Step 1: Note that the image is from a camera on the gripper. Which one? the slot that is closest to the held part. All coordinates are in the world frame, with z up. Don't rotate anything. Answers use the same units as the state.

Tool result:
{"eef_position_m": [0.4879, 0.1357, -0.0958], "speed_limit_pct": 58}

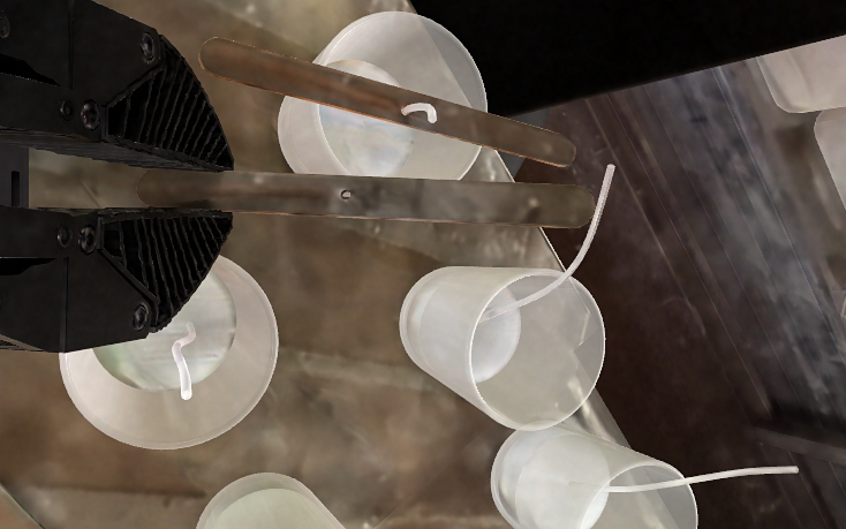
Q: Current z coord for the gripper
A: -0.0958 m
